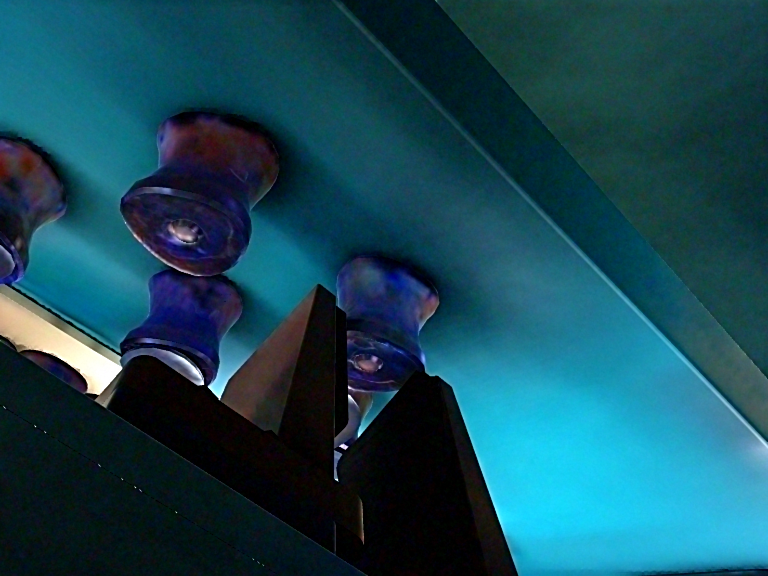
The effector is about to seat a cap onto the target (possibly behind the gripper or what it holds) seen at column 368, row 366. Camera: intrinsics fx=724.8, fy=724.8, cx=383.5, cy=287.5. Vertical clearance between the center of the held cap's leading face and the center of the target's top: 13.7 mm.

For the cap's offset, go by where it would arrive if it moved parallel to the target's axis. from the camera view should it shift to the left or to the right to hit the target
to the right
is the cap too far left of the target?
yes
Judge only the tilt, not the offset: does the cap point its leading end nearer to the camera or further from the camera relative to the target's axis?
further
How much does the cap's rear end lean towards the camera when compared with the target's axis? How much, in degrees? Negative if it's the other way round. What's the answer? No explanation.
18
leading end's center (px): (310, 413)
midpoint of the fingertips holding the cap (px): (341, 387)
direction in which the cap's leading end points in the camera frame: [0.12, -0.55, 0.83]
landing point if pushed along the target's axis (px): (325, 356)
